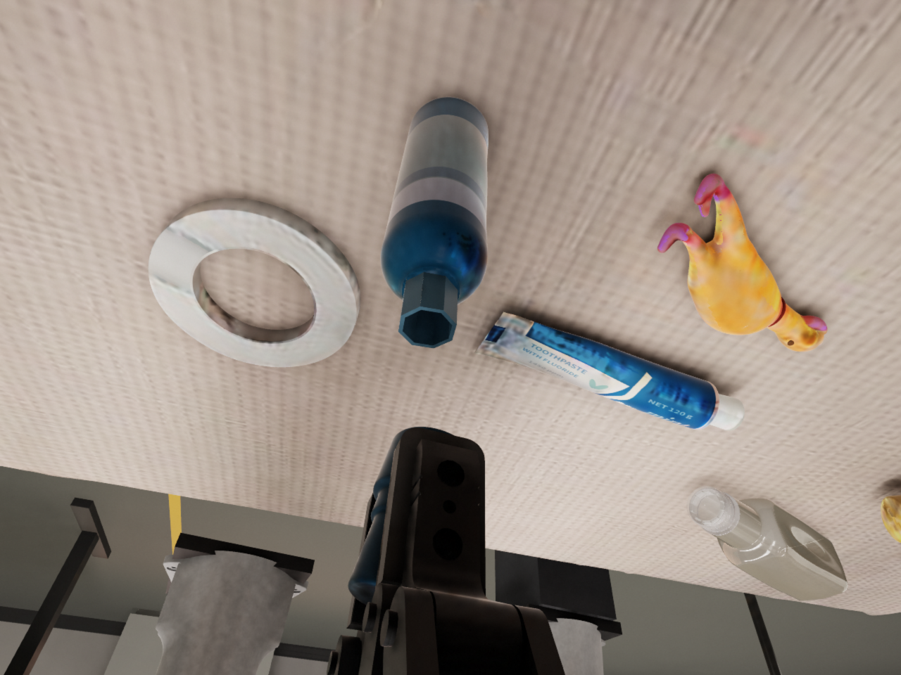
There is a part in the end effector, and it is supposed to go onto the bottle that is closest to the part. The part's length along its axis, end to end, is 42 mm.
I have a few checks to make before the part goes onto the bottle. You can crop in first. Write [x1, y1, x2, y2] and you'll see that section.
[290, 250, 580, 540]
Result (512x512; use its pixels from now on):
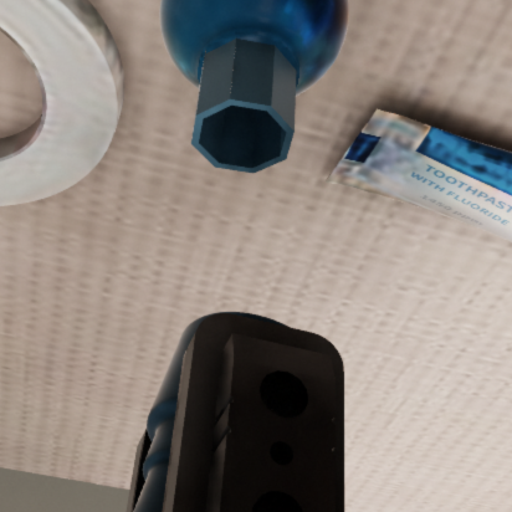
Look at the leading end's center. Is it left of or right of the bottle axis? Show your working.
Leading end at (253, 356), bottle at (241, 138)
Gap along the axis ≈ 37.2 mm
Pushed straight on, it lands at (266, 185)
Its miss has a component of 28.6 px right
Scale that way ≈ 5.4 px/mm
Offset = 28.6 / 5.4 = 5.3 mm
So: Right
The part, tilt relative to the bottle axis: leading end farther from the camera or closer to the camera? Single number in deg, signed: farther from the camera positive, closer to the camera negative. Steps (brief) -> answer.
If it were straight, the part would be seen about 59° from end-on
It's seen about 56° from end-on
Its rear end leans 59 - 56 = 3° closer to the camera, so its leading end points farther from the camera
So: 3
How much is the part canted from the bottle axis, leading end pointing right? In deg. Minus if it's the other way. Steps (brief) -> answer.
Leading end at (253, 356)
10 mm back along its center line: (236, 408)
If it were straight, that would be at (248, 413)
The difference has a component of 13.1 px left
At about 6.48 px/mm, that's 13.1 / 6.48 = 2.0 mm
Its rear end leans asin(2.0 / 10) = 12° that way, so its leading end points right
So: 12
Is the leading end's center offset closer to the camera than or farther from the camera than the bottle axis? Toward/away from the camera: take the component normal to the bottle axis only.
Farther
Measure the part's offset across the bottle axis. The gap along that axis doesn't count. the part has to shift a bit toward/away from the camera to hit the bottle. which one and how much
toward, 12.2 mm
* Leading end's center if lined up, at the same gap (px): (223, 311)
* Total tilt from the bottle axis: 12 degrees
